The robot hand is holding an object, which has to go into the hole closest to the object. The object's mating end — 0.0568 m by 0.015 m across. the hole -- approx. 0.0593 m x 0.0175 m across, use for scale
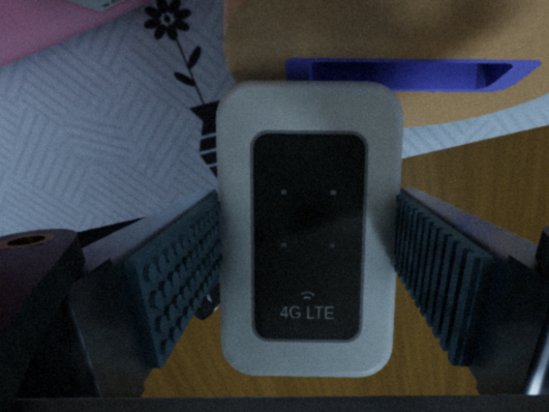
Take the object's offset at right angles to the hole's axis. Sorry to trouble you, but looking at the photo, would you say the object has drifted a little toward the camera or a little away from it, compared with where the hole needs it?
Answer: toward
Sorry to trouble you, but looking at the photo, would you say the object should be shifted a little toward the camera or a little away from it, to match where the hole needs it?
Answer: away
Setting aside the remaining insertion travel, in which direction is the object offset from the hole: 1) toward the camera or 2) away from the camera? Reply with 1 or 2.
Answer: 1
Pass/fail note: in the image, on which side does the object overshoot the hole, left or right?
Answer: Left
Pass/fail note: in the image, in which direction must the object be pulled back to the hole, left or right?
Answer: Right
